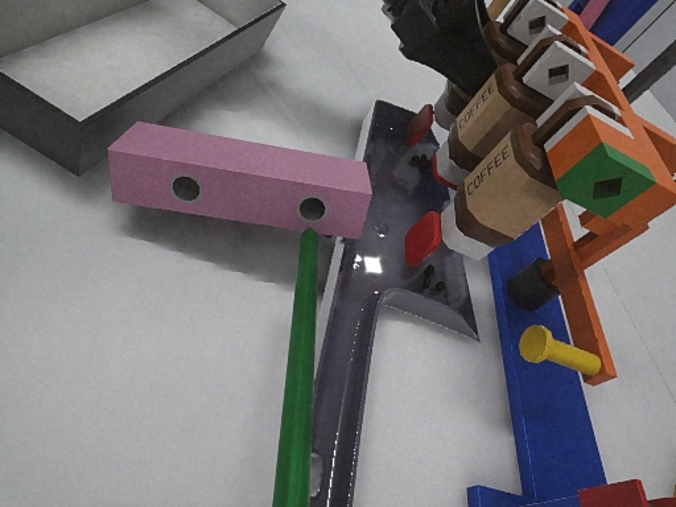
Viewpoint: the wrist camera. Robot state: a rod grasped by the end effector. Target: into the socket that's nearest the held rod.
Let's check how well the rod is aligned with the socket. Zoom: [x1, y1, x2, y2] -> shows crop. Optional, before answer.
[250, 140, 390, 280]
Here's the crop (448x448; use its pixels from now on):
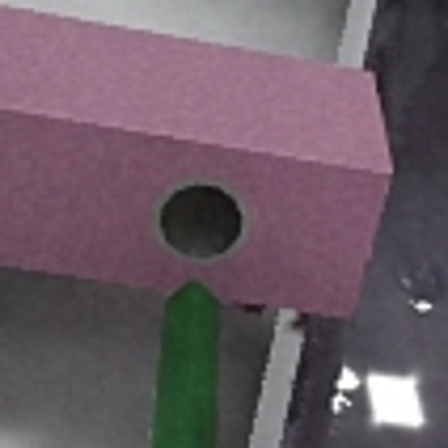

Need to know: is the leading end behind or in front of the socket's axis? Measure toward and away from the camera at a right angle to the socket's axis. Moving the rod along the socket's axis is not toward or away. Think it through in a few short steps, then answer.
Leading end at (194, 287), socket at (201, 221)
Gap along the axis ≈ 16.0 mm
Pushed straight in, it lands at (196, 237)
Its miss has a component of 16.2 px away from the viewer
Scale that way ≈ 5.32 px/mm
Offset = 16.2 / 5.32 = 3.0 mm
Final answer: behind

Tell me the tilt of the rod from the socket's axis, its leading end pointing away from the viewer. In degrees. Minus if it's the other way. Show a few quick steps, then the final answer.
Leading end at (194, 287)
30 mm back along its center line: (186, 396)
If it were straight, that would be at (189, 399)
The difference has a component of 3.1 px toward the viewer
At about 5.85 px/mm, that's 3.1 / 5.85 = 0.5 mm
Its back end leans asin(0.5 / 30) = 1° that way, so its leading end points away from the viewer
Final answer: 1

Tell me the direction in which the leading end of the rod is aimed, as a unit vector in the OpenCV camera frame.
[-0.02, -0.55, 0.84]
